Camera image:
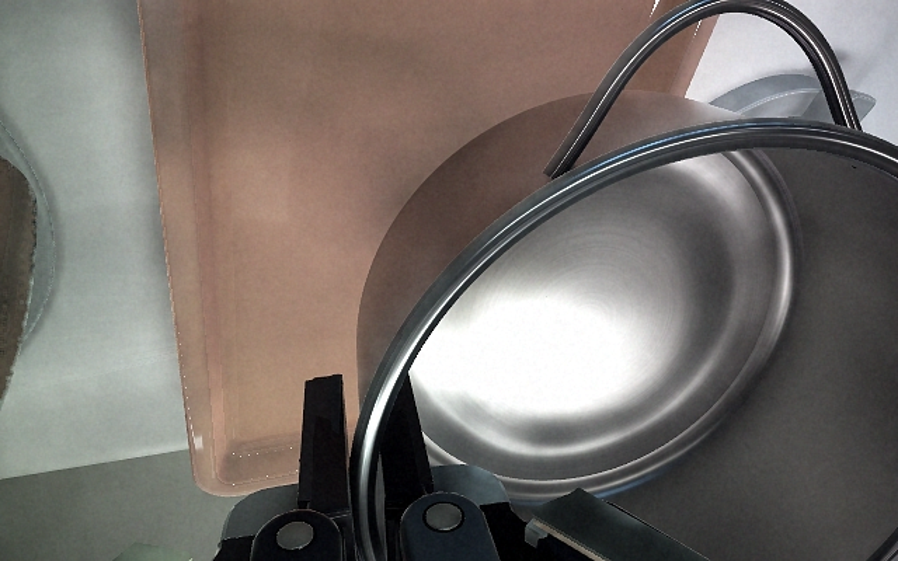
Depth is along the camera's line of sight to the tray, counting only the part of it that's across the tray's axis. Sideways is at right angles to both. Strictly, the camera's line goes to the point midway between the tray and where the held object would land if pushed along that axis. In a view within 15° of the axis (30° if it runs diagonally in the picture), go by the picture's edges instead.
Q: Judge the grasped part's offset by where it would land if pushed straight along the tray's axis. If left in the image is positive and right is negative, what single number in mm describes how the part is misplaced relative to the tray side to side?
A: -26.0 mm
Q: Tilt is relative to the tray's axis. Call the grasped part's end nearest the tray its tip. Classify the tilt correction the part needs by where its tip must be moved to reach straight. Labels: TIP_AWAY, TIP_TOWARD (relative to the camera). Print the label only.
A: TIP_TOWARD
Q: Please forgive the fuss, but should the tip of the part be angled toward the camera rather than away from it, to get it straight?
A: Yes
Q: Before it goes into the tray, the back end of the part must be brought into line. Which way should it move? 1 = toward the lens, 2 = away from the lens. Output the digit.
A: 2
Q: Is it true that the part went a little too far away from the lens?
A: No
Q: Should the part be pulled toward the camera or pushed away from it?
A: pushed
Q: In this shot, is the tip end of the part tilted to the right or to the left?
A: It's tilted to the right.
